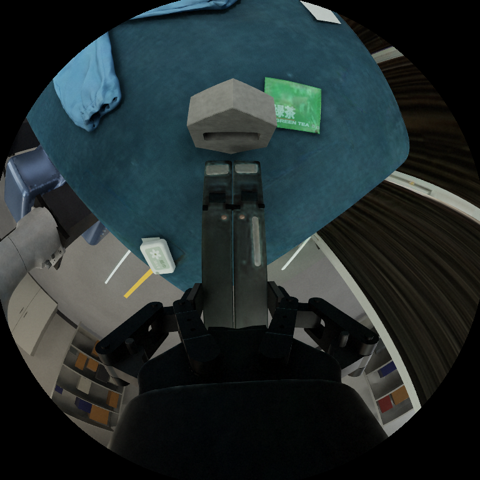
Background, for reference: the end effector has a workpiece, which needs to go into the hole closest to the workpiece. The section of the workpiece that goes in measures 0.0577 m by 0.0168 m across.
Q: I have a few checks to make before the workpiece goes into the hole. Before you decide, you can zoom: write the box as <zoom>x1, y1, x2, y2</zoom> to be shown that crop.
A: <zoom>70, 80, 360, 370</zoom>
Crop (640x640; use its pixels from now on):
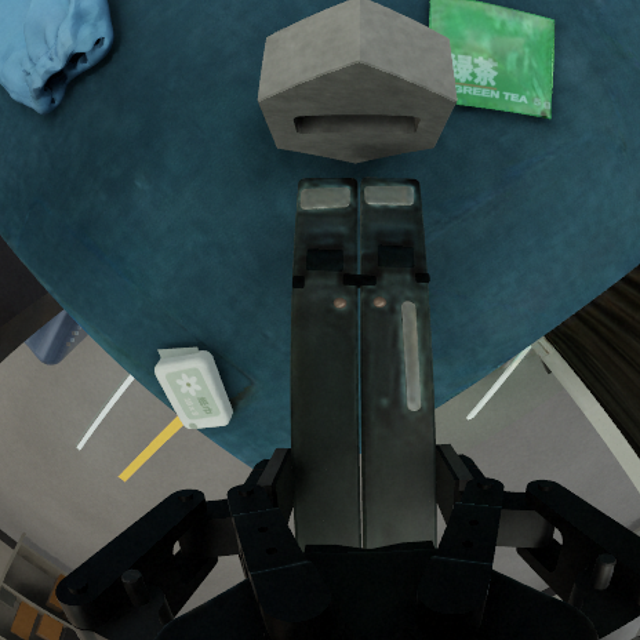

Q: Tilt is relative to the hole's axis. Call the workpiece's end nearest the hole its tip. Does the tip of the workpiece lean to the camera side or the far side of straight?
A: It leans to the far side, by 14°.

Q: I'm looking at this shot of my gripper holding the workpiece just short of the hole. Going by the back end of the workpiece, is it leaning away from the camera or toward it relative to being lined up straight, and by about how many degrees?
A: Toward the camera, 14°

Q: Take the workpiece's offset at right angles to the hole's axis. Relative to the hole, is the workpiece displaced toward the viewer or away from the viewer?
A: Away from the viewer

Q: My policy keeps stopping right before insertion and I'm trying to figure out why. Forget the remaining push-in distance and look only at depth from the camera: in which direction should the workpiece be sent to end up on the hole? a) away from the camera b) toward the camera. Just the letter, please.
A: b

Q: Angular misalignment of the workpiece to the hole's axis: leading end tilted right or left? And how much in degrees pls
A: Right, 1 deg

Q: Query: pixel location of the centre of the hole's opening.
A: [356, 123]

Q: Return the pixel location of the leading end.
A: [358, 184]

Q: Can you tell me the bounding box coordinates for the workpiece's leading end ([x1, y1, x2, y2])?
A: [299, 176, 418, 193]

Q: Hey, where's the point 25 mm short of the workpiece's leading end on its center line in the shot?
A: [358, 228]

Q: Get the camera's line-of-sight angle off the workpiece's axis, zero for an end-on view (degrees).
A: 55 deg

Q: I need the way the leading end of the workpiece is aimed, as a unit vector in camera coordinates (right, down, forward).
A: [-0.01, -0.99, 0.16]

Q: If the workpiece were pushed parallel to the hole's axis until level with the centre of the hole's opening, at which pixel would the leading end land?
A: [358, 136]

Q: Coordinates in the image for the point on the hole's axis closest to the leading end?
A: [356, 174]

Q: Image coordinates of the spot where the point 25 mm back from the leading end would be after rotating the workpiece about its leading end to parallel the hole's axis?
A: [359, 233]
